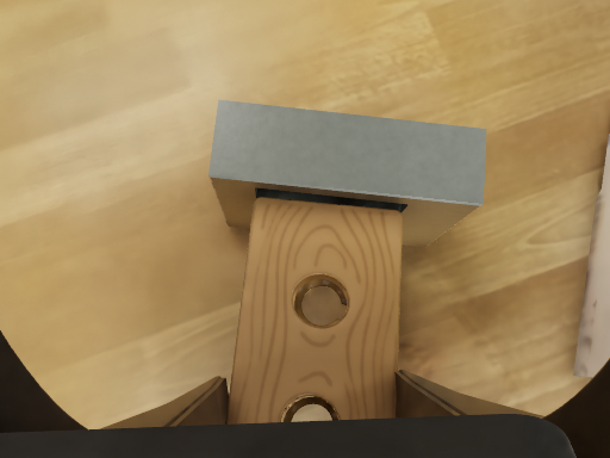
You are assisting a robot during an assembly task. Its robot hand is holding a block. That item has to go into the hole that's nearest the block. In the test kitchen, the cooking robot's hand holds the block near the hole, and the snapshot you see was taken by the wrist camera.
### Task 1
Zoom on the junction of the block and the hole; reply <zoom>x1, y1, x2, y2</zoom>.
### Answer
<zoom>180, 80, 550, 450</zoom>
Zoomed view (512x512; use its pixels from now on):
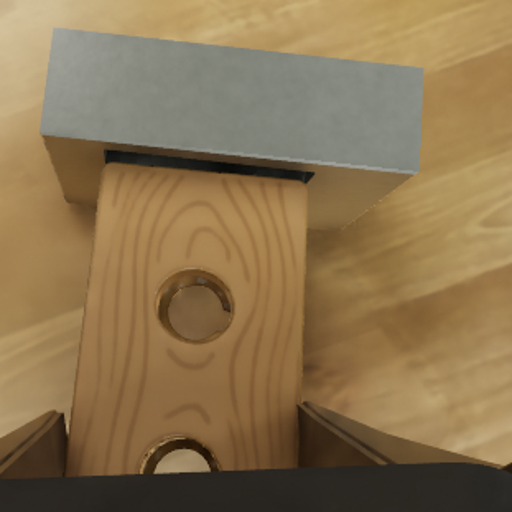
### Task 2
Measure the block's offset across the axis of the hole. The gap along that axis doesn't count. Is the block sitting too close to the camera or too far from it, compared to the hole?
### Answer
Too far
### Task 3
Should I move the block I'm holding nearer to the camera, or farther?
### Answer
I should move it nearer.
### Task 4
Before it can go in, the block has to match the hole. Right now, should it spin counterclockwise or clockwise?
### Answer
clockwise
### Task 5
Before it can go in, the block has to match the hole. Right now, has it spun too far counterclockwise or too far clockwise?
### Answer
counterclockwise
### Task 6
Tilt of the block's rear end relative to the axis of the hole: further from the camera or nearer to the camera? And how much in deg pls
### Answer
Nearer, 7°
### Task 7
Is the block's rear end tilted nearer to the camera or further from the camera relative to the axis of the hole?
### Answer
Nearer
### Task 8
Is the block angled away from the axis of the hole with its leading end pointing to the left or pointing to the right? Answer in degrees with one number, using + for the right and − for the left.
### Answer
0
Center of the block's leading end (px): (204, 174)
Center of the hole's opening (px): (208, 167)
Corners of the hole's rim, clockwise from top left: (103, 149), (316, 171), (305, 185), (105, 163)
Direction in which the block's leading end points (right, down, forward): [0.09, -0.94, 0.33]
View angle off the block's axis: 69°
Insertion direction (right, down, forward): [0.10, -0.97, 0.20]
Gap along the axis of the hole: 1 mm
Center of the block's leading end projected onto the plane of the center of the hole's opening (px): (204, 170)
